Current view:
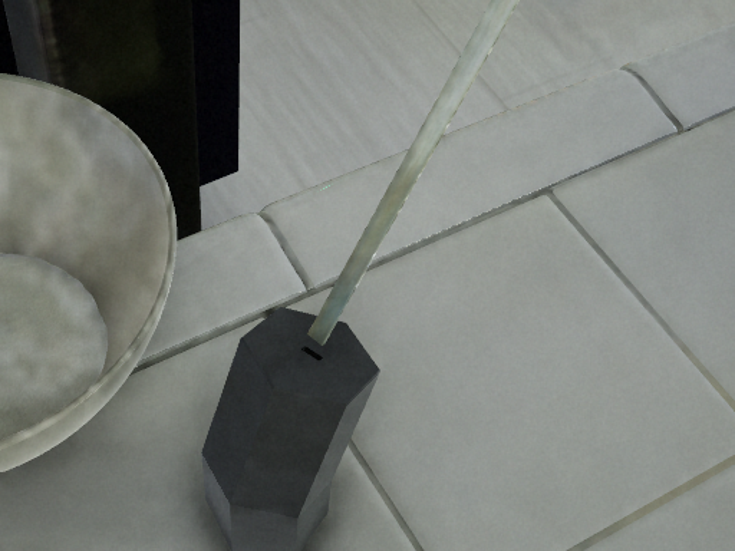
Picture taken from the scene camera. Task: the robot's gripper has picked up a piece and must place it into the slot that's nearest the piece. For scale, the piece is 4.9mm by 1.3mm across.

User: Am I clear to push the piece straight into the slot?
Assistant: Not yet. Swing the piece's tail end 6° left and 2° away from the camera, pivoting on its leading end. Roll it 2° counterclockwise, as seen from its tail end. Move the piece 2 mm towards the camera. Then slide it straight in.

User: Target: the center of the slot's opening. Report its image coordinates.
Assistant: [312, 353]

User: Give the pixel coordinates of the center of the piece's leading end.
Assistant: [316, 338]

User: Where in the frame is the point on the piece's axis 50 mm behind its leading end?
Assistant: [400, 187]

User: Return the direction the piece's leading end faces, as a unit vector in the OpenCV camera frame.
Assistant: [-0.40, 0.70, 0.59]

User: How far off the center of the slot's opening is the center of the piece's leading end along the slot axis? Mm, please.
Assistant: 3 mm

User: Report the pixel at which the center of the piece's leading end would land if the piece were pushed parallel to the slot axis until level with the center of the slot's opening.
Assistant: [312, 348]
